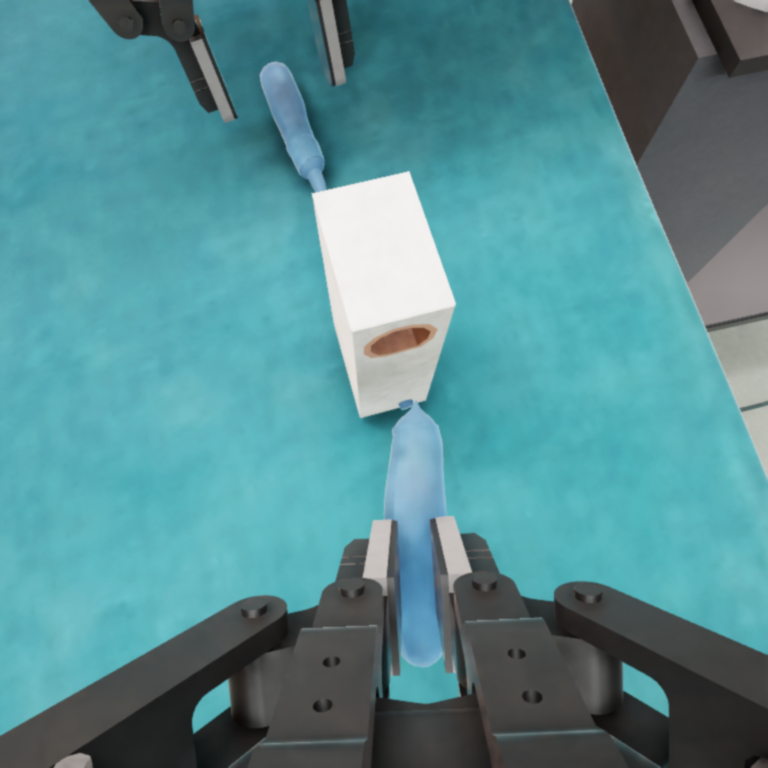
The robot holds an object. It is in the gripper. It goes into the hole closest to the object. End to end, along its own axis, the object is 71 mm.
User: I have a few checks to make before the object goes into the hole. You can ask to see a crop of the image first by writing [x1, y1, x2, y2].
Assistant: [300, 260, 690, 650]
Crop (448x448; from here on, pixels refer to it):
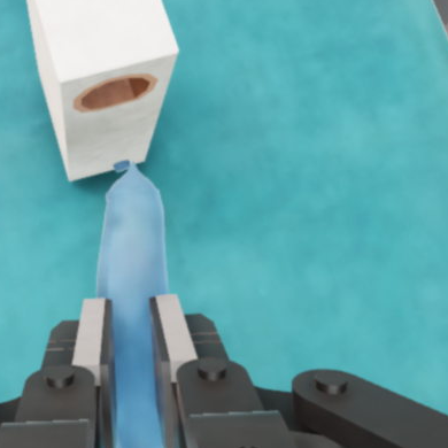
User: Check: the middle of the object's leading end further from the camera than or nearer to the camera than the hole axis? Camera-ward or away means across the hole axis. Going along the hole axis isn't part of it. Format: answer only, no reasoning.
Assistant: Further
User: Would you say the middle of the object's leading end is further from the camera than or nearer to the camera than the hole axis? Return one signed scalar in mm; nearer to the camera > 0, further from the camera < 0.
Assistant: -7.1
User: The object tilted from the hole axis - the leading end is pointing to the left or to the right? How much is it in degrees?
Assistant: 17° right
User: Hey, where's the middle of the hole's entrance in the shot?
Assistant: [115, 93]
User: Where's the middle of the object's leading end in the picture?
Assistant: [133, 159]
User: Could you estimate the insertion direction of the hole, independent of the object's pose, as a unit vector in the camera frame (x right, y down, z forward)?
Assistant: [-0.27, -0.92, 0.29]
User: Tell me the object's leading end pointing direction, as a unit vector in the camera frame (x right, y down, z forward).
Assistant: [0.03, -0.96, 0.26]
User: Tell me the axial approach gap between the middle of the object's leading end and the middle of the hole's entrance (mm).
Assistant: 15.8
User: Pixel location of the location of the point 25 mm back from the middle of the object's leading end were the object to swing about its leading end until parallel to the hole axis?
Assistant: [162, 255]
